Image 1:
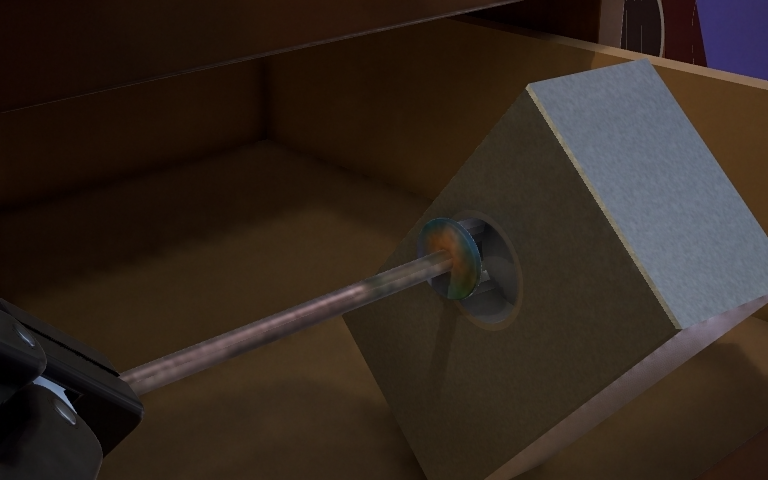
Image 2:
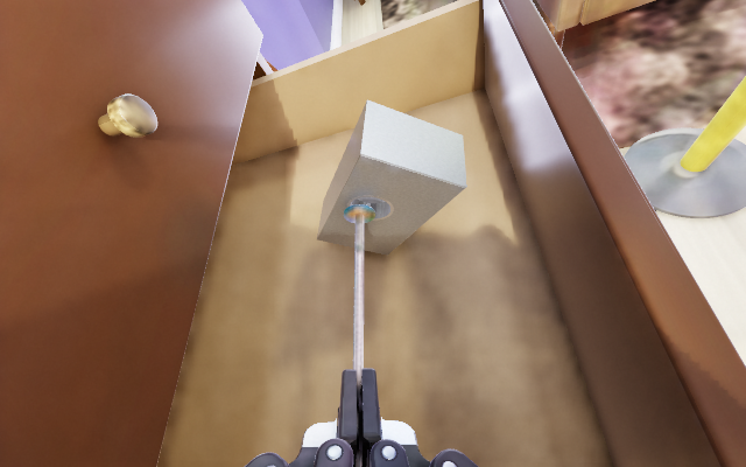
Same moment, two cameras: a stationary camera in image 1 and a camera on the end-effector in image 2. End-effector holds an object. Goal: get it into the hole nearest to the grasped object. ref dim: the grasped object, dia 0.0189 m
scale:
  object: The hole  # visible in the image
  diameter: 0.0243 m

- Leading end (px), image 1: (451, 257)
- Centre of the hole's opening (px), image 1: (480, 270)
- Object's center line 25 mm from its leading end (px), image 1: (368, 290)
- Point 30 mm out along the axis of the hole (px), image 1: (371, 306)
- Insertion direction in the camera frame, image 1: [0.80, -0.23, 0.56]
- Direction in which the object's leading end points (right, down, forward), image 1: [0.74, -0.27, 0.62]
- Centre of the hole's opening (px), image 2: (370, 208)
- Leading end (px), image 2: (359, 213)
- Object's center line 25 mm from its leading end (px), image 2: (359, 251)
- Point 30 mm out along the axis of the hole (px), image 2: (366, 255)
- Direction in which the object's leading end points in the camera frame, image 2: [-0.01, -0.88, 0.47]
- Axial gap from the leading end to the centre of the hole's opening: 3.5 mm
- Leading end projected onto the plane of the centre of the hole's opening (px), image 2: (360, 207)
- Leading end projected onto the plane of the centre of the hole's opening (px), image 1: (463, 254)
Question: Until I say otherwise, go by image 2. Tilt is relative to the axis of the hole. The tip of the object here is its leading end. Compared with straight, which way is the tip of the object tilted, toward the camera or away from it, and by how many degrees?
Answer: Away from the camera, 2°
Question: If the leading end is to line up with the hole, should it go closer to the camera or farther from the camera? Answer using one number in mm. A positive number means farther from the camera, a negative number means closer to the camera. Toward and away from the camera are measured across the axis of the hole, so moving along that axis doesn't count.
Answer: -0.5
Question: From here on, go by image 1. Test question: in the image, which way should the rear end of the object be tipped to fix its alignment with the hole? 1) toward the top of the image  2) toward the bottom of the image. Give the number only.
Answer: 1
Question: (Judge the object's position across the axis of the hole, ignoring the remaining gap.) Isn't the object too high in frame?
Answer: Yes
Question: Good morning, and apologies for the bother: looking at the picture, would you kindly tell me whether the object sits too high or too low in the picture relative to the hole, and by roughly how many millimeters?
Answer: Too high, by 4.6 mm
